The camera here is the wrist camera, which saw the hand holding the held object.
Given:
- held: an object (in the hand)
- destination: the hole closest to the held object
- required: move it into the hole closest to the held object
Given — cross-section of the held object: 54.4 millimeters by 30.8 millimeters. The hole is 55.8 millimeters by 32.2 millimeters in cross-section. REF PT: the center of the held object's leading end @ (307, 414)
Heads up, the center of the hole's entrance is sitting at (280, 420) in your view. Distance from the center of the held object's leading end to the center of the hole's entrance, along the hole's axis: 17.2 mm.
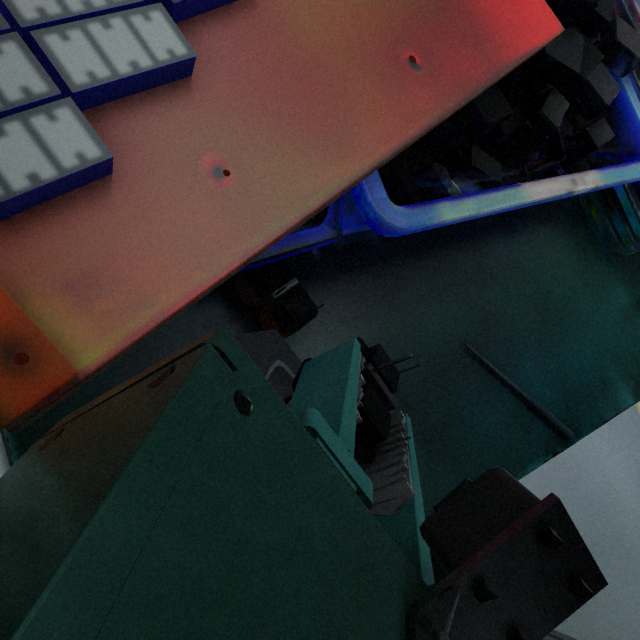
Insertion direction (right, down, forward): [-0.80, 0.39, 0.46]
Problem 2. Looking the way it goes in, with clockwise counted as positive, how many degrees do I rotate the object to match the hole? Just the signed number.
-2
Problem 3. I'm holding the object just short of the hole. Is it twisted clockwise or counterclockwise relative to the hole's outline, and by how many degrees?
Clockwise, 2 degrees.
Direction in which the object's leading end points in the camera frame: [-0.79, 0.38, 0.48]
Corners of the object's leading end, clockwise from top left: (306, 355), (339, 400), (309, 485), (266, 433)
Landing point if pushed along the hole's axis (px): (277, 425)
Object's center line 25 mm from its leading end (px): (355, 397)
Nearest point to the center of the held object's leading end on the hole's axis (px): (309, 409)
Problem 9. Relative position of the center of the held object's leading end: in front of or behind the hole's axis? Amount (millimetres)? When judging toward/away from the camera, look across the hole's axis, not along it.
3.1 mm in front
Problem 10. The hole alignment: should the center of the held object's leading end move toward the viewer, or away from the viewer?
Away
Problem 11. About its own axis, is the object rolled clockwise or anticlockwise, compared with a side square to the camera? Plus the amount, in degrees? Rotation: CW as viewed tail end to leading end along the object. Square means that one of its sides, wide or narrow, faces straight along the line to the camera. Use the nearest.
32 degrees anticlockwise
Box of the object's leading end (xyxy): [266, 355, 339, 485]
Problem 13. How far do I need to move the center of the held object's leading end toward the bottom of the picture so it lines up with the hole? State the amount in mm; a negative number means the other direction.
-1.8
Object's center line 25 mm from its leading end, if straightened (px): (355, 396)
